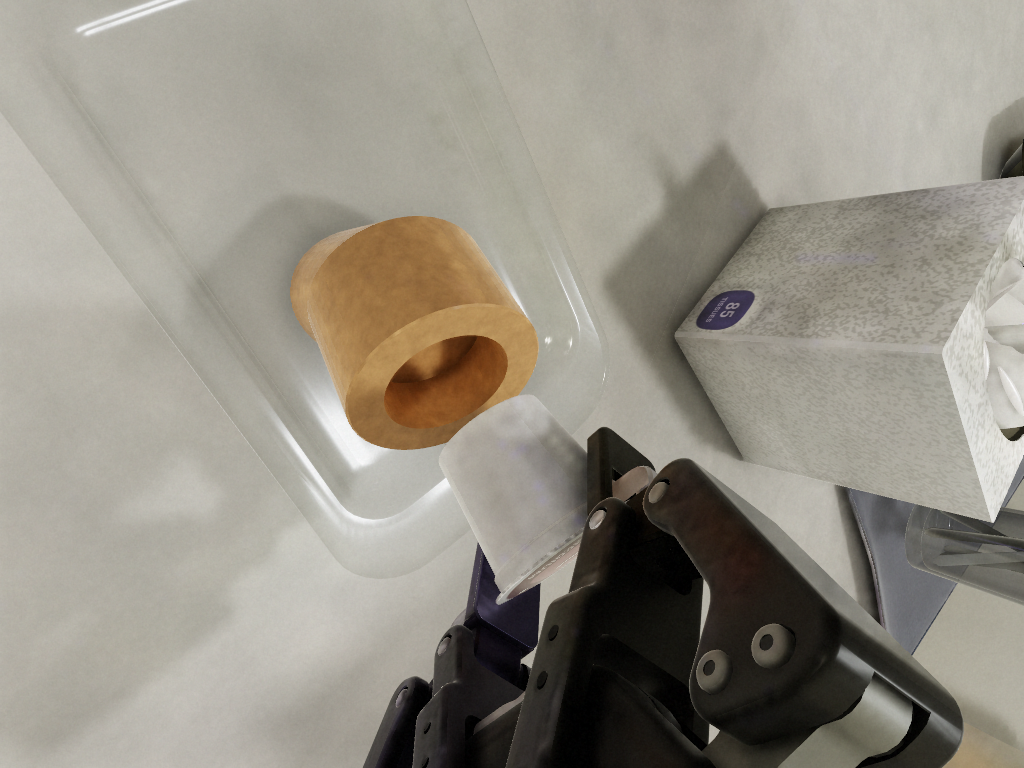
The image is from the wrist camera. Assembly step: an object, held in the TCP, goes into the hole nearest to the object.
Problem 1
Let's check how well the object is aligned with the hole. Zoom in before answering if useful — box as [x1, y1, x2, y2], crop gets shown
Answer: [280, 240, 670, 630]
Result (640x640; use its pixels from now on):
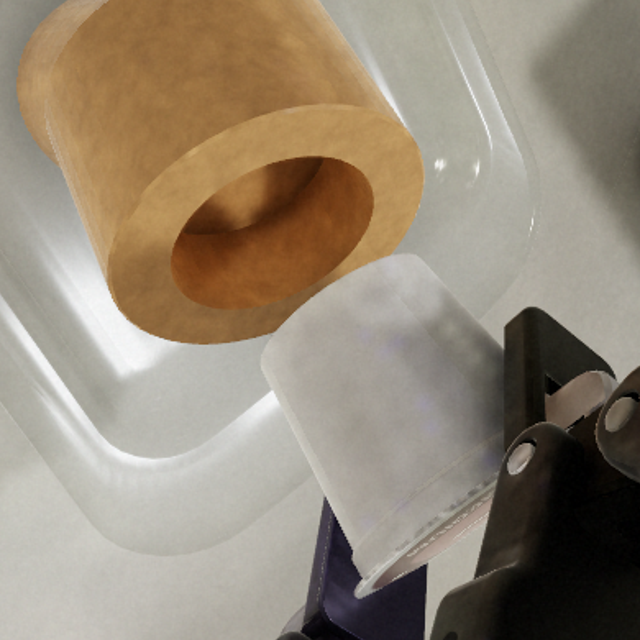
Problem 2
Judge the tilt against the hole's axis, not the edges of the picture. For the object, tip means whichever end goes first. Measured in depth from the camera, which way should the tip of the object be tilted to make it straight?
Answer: Away from the camera
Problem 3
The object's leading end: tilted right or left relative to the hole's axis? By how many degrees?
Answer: left, 6°
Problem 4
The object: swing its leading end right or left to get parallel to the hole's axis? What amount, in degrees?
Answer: right, 6°
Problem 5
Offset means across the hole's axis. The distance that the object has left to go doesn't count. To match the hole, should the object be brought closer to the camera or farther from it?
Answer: Closer
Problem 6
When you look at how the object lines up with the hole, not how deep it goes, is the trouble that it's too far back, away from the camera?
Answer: Yes
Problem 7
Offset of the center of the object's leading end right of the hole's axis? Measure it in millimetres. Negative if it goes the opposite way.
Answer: 4.1
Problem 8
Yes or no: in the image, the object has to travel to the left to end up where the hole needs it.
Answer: Yes
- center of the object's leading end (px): (342, 314)
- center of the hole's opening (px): (275, 237)
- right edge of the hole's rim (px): (371, 186)
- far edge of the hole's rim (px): (304, 289)
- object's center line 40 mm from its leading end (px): (467, 494)
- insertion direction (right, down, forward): [-0.43, -0.71, 0.55]
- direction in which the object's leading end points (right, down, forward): [-0.55, -0.76, 0.35]
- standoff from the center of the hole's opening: 17.1 mm
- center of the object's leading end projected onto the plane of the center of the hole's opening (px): (306, 249)
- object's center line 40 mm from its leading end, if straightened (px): (442, 496)
